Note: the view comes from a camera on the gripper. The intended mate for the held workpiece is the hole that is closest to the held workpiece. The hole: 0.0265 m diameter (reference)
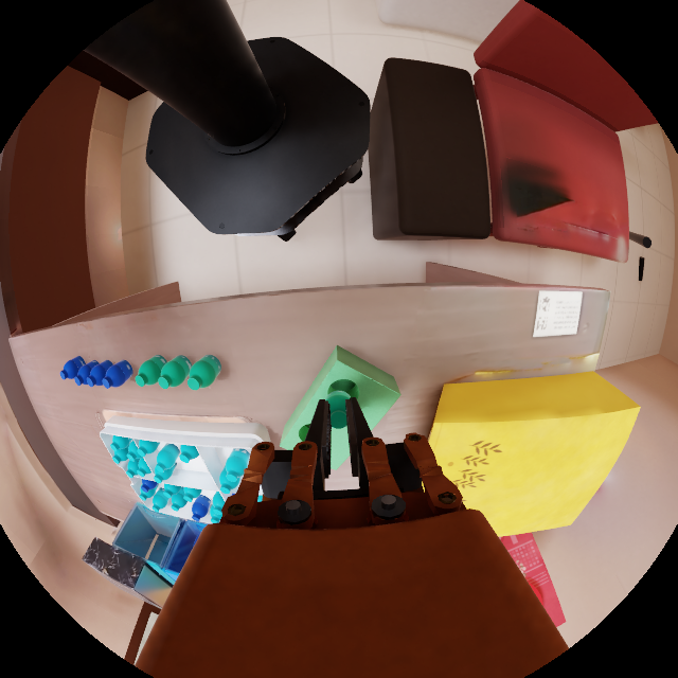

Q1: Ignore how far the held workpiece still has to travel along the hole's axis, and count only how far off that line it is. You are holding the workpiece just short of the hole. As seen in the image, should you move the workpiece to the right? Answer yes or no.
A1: Yes
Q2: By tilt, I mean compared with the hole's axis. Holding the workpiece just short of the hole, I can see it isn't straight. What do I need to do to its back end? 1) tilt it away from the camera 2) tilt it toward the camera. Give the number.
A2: 1
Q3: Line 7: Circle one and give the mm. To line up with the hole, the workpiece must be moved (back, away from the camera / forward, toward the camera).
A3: Forward, toward the camera, 7.8 mm
